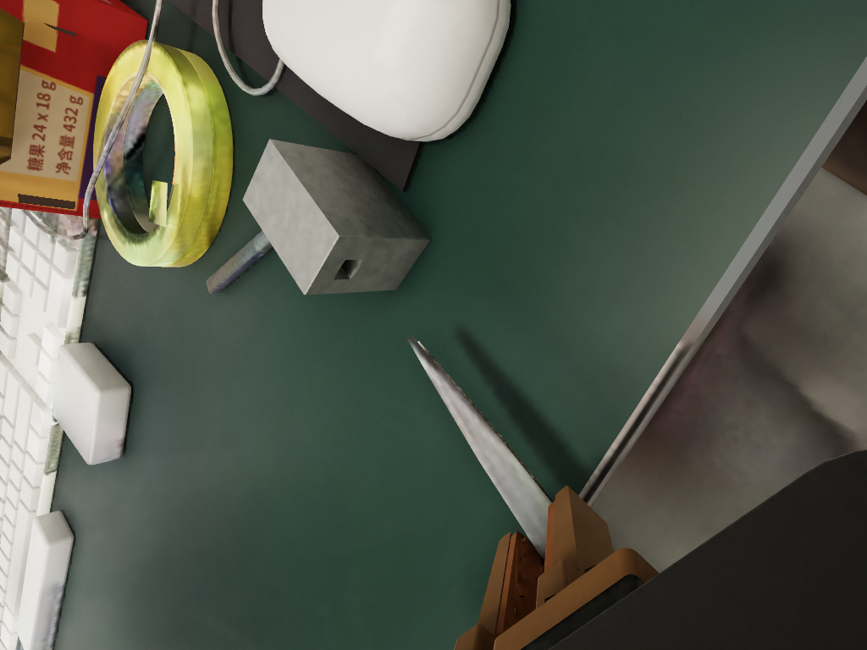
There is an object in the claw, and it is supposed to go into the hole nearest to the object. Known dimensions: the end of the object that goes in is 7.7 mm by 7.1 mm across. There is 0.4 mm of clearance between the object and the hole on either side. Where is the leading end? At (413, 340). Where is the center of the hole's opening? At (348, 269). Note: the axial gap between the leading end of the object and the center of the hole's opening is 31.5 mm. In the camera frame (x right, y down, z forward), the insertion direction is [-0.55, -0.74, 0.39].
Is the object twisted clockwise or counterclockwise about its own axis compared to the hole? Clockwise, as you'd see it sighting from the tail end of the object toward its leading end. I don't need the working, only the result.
Clockwise

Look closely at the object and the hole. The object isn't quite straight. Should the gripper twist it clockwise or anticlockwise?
anticlockwise

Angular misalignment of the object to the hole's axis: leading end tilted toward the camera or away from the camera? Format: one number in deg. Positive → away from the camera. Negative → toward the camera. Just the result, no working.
1

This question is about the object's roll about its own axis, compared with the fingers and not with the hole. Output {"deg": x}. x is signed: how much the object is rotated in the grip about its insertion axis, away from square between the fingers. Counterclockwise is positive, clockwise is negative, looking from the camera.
{"deg": -15}

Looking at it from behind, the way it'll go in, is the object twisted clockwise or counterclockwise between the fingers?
clockwise

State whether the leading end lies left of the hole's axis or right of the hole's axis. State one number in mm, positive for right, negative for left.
4

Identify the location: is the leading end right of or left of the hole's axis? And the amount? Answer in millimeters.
4 mm right

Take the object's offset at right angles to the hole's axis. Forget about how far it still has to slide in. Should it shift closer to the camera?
Yes

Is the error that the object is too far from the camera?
Yes
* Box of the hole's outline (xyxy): [334, 259, 361, 279]
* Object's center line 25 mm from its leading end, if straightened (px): (462, 407)
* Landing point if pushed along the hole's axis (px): (360, 266)
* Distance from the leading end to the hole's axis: 4 mm
